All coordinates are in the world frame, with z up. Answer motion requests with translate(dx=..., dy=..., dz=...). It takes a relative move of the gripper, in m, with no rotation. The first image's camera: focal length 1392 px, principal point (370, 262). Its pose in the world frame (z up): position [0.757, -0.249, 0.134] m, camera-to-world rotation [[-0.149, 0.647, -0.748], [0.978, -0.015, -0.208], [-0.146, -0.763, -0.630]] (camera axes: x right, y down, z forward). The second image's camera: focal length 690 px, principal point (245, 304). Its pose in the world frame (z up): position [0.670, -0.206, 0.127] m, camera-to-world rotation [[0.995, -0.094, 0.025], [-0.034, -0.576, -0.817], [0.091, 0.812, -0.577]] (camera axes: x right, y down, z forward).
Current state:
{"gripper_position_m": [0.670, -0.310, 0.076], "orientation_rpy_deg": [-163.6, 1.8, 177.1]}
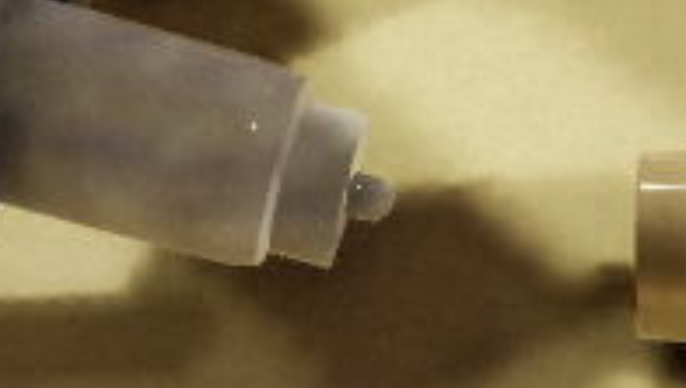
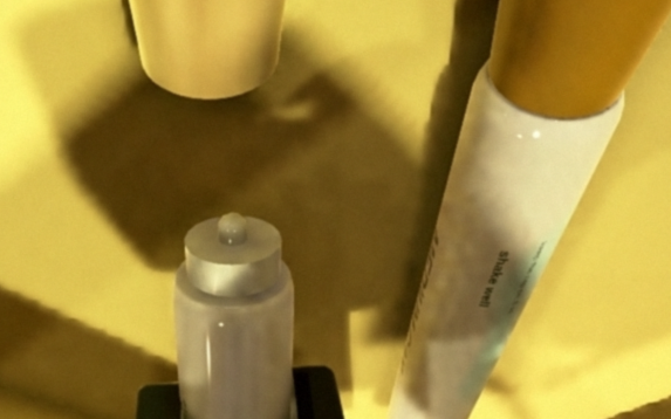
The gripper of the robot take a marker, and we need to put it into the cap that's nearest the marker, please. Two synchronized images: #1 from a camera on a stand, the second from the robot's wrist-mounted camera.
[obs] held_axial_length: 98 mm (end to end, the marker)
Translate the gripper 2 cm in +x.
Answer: translate(dx=0.020, dy=0.000, dz=0.000)
